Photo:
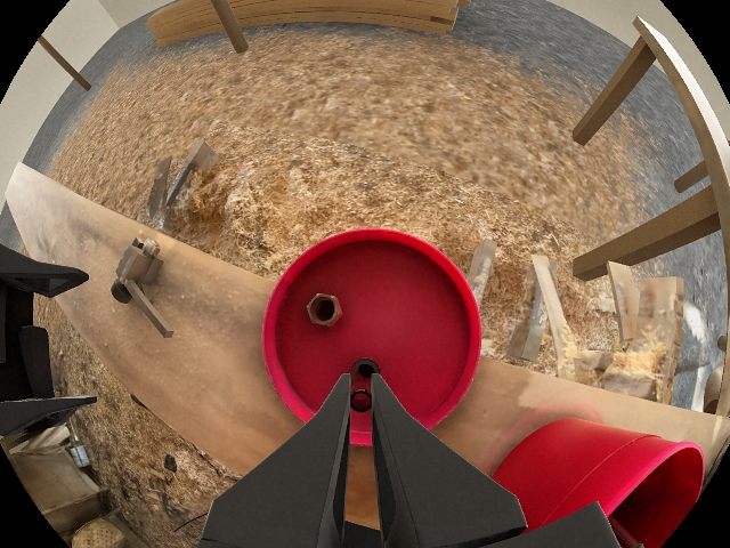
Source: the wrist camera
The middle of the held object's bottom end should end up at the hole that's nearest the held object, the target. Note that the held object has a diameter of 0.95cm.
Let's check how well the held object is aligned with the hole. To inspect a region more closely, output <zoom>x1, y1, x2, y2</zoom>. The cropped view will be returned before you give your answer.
<zoom>310, 310, 430, 430</zoom>
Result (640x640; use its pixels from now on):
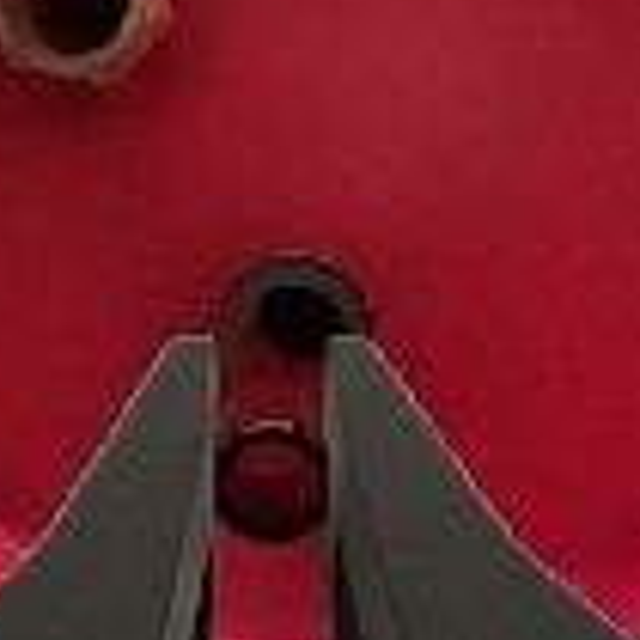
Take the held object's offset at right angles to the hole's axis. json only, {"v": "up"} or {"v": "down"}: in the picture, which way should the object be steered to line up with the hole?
{"v": "up"}
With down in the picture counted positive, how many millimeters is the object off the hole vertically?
6.1 mm
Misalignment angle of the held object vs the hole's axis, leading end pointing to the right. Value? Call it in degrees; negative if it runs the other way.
-5.6
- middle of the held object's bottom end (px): (270, 439)
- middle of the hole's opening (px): (291, 337)
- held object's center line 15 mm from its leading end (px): (272, 484)
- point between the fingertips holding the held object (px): (270, 397)
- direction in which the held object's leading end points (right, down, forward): [-0.02, 0.20, 0.98]
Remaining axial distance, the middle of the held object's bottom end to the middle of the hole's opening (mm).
Hard to tell from nearly end-on: about 8 to 23 mm. A look from the side would help.
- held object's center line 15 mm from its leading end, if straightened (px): (252, 481)
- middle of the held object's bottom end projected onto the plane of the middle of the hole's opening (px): (287, 400)
